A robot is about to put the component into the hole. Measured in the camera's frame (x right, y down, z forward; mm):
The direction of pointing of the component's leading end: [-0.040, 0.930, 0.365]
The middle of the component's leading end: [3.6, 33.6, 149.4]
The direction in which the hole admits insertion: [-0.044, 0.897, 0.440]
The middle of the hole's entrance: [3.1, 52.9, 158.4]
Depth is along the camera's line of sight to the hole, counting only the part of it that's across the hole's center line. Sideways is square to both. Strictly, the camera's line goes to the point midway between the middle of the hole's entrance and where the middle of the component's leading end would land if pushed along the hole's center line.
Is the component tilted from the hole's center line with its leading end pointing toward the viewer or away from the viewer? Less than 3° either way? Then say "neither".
Toward
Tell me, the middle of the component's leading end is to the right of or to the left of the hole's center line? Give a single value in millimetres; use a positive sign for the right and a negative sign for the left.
0
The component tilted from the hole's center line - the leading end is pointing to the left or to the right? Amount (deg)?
1° right
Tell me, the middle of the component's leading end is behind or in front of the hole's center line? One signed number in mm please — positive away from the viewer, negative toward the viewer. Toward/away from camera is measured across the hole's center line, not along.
0
